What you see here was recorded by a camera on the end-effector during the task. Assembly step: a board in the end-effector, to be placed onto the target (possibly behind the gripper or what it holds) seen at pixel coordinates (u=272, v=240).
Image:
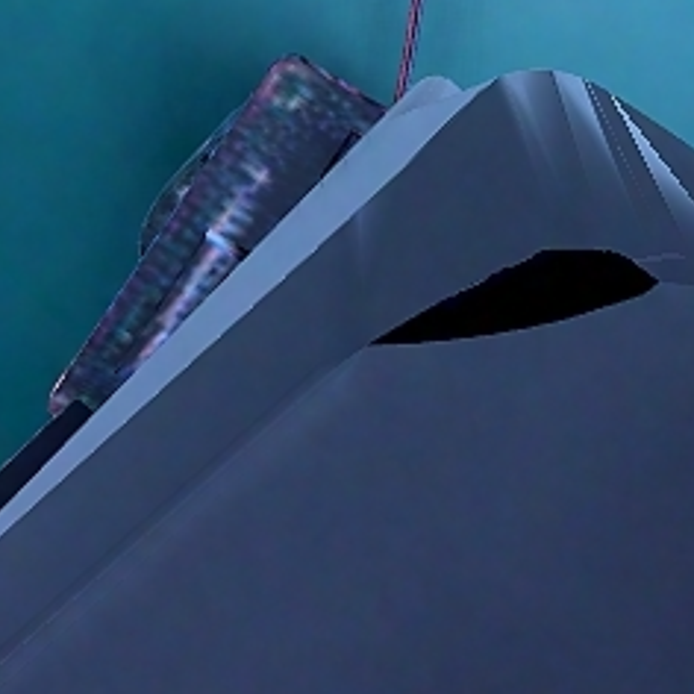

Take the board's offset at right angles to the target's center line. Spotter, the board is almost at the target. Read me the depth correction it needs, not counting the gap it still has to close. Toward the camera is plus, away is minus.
-0.6 mm
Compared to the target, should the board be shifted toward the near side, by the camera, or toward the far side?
Toward the far side, 0.6 mm.
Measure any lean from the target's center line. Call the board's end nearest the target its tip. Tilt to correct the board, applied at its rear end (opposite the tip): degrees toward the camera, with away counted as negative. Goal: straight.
12°
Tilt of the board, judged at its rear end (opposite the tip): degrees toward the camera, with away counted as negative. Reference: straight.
-12°
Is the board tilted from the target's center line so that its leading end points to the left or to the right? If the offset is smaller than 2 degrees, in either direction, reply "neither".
Right
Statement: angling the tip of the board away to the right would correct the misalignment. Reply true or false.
false
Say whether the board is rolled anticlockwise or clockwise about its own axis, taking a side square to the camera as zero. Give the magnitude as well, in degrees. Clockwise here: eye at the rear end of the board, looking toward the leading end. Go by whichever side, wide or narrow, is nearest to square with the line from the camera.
30 degrees clockwise
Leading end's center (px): (357, 338)
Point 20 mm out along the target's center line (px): (265, 314)
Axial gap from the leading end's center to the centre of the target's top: 27.2 mm
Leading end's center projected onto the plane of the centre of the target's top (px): (347, 233)
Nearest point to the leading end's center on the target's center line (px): (261, 348)
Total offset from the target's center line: 8.0 mm
